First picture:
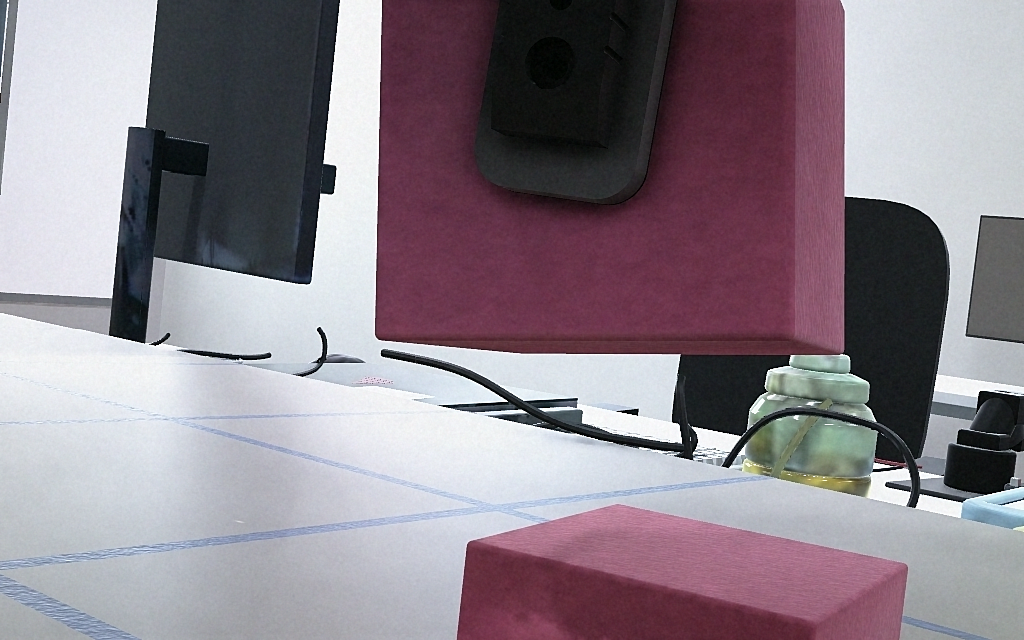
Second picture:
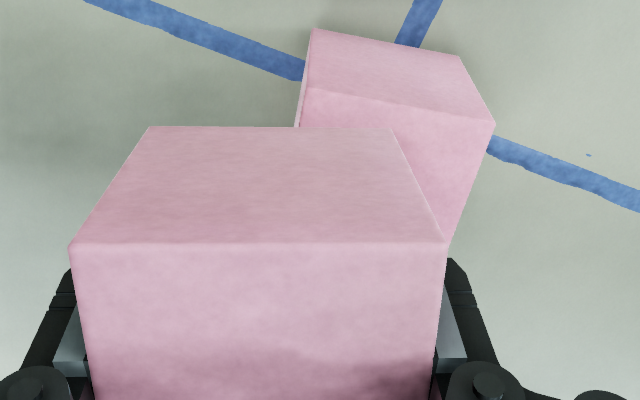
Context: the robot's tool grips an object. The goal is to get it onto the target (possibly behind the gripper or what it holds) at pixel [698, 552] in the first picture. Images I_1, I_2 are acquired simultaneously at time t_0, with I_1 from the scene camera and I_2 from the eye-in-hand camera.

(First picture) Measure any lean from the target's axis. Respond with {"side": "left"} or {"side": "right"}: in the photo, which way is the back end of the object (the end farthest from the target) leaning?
{"side": "left"}
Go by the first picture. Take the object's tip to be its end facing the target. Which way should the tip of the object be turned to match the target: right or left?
Left
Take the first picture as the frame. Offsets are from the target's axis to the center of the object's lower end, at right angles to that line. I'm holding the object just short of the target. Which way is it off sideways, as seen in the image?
Left.
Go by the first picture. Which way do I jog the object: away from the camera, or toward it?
away
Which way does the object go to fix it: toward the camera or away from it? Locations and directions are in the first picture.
Away from the camera, 28.4 mm.
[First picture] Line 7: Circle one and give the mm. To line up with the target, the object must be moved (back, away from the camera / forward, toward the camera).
Back, away from the camera, 28.4 mm
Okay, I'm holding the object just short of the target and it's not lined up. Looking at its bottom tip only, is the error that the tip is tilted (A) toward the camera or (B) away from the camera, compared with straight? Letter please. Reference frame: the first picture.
A
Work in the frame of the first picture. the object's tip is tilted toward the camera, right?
yes
